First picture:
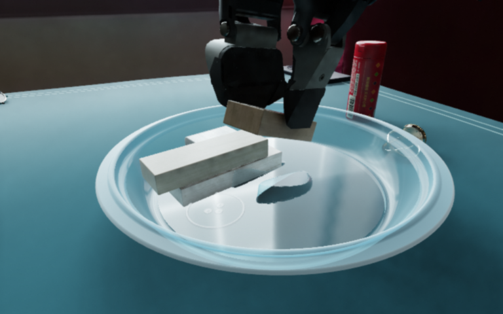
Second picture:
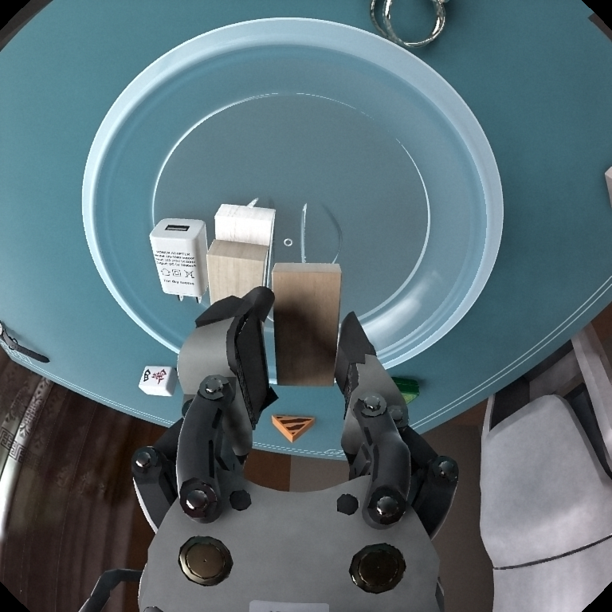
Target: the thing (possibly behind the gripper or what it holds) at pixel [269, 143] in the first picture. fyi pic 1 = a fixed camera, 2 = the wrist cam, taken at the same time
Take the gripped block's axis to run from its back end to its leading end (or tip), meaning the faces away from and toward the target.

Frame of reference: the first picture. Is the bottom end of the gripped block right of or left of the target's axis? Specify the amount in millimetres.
0.5 mm right

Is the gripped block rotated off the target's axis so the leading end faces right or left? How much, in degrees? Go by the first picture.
14° left

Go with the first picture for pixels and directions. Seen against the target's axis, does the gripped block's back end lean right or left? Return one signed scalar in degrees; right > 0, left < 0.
+14

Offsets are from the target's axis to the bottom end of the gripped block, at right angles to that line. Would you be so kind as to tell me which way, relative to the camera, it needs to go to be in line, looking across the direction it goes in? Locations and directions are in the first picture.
Away from the camera

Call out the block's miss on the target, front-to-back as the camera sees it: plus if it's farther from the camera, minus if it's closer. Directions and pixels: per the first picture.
-18.7 mm

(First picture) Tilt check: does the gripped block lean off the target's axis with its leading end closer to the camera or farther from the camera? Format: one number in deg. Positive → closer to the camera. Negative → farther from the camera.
+17

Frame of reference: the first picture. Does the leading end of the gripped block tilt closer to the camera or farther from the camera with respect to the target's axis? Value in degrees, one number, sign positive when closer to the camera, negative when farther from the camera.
+17
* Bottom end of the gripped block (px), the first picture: (270, 133)
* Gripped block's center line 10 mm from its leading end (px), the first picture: (274, 118)
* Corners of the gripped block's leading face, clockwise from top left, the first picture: (222, 123), (279, 131), (311, 142), (257, 135)
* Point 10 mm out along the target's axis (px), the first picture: (269, 131)
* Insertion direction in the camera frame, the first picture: [0.01, 0.89, 0.45]
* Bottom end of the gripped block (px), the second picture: (306, 321)
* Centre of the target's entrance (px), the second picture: (282, 278)
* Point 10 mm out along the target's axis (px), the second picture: (280, 291)
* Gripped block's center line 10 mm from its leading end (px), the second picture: (306, 331)
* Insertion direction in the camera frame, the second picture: [0.03, -0.72, 0.69]
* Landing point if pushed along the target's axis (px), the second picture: (307, 298)
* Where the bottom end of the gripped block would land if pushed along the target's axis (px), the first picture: (269, 155)

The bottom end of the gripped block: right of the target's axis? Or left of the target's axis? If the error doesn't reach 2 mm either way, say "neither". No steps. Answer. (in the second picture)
Right
